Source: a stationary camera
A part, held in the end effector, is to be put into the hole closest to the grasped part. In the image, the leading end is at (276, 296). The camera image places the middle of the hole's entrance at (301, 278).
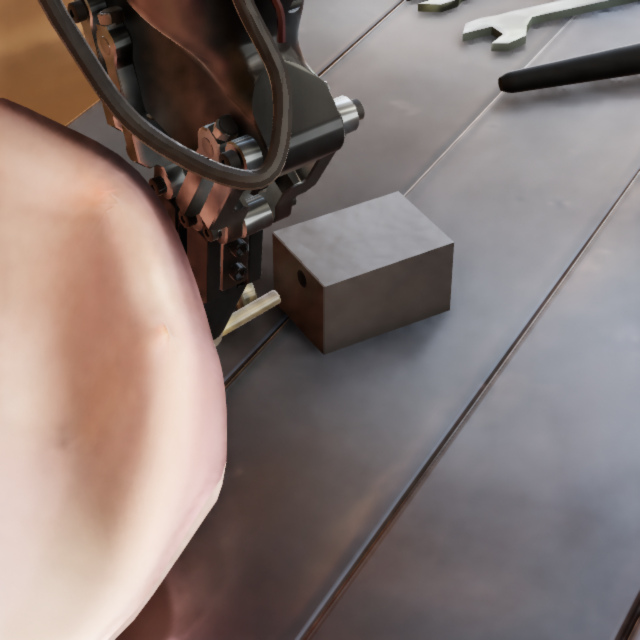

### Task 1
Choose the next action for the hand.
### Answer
Tilt the part's back end 11° toward the top of the picture, pivoting on its leading end. Move the part 3 mm toward the top of the picture and 6 mm away from the viewer. Then guide it straight in.
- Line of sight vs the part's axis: 69°
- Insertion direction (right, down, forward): [0.87, -0.31, 0.39]
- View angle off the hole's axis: 67°
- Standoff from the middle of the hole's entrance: 13 mm
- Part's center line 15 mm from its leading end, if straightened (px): (236, 309)
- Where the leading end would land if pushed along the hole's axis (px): (310, 284)
